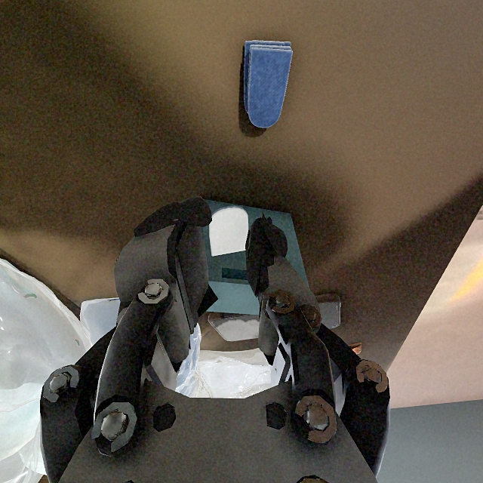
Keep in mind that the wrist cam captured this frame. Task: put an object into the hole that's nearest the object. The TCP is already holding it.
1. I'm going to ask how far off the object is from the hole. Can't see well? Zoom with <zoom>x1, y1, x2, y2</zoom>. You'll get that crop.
<zoom>150, 170, 280, 300</zoom>
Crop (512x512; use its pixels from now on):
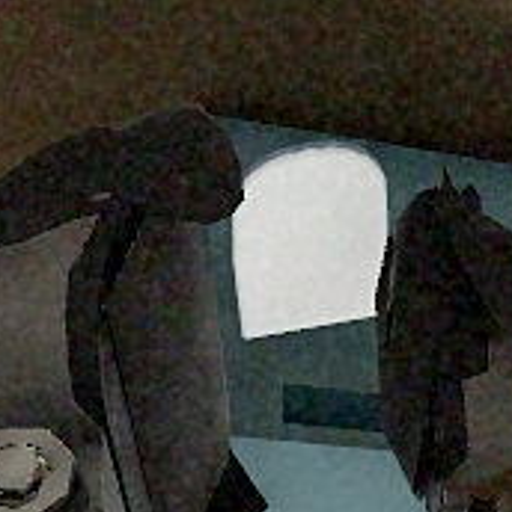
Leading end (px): (313, 322)
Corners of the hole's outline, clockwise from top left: (281, 383), (433, 399), (438, 438), (282, 422)
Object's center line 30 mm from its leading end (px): (309, 187)
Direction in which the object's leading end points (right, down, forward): [-0.02, 0.54, 0.84]
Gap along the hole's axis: 24 mm
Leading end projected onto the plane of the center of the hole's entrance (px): (277, 420)
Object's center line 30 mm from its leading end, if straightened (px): (371, 163)
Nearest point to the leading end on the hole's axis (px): (404, 315)

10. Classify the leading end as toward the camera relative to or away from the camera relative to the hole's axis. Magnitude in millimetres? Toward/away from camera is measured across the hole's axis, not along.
Toward, 8 mm

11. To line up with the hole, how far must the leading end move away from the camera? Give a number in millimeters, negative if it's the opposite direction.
8

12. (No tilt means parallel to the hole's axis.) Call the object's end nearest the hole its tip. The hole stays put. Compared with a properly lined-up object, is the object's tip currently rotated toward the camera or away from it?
The tip is rotated 13° away from the camera.

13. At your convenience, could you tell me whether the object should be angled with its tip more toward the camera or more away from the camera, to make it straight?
Toward

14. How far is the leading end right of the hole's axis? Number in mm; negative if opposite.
-11

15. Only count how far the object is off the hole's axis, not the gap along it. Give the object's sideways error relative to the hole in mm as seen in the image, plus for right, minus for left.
-11 mm

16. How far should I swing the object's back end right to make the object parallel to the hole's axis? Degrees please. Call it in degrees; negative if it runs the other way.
10

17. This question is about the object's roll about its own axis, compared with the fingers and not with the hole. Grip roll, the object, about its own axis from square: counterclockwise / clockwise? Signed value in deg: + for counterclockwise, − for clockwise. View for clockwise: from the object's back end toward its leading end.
12

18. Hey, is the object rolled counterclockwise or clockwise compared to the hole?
Counterclockwise

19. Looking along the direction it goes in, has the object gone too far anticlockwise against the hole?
Yes
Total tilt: 16°
